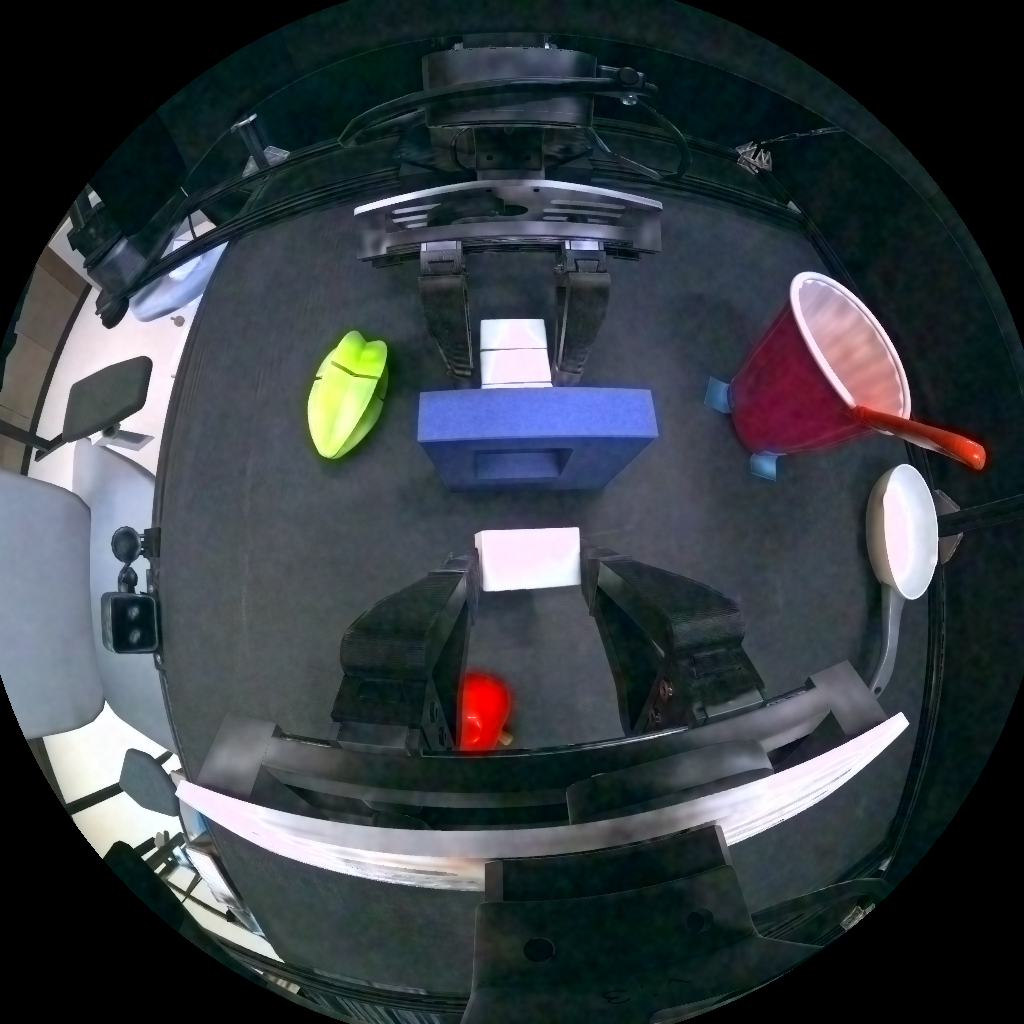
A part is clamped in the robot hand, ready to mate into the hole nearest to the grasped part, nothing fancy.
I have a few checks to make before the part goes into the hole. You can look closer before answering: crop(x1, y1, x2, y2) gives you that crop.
crop(410, 420, 660, 670)
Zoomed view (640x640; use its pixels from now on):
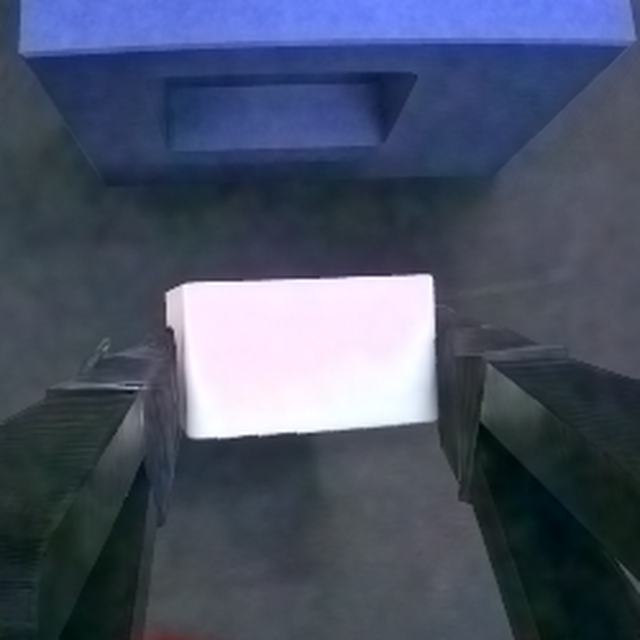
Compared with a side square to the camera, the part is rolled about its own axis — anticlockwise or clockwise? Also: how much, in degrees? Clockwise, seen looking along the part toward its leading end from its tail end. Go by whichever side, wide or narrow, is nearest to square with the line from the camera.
11.1° clockwise
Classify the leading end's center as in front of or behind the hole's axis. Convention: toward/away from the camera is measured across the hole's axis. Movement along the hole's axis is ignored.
In front
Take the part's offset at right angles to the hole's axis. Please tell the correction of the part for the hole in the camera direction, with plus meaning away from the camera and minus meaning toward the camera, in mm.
+9 mm
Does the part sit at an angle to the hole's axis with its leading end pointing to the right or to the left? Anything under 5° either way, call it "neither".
neither
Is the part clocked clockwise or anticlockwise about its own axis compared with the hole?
Clockwise
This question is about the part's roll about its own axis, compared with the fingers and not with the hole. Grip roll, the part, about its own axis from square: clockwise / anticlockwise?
Clockwise
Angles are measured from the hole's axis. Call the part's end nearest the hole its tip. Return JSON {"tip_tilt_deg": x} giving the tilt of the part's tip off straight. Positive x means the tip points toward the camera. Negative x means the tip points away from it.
{"tip_tilt_deg": 5.0}
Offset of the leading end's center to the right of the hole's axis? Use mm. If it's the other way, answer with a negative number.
0
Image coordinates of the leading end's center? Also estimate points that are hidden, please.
[288, 283]
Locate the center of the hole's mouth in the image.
[279, 115]
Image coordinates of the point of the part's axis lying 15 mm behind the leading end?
[292, 378]
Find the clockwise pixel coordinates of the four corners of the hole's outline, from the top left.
[143, 78], [422, 70], [383, 145], [166, 152]
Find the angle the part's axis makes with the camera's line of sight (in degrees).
88.1
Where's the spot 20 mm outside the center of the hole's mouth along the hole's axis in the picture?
[283, 228]
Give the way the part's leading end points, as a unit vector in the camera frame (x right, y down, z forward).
[-0.04, -1.00, 0.09]
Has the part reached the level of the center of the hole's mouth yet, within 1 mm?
No
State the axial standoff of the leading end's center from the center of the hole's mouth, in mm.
30
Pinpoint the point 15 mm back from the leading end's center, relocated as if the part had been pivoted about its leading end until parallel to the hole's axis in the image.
[292, 378]
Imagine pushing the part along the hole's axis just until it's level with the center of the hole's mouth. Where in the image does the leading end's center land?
[280, 100]
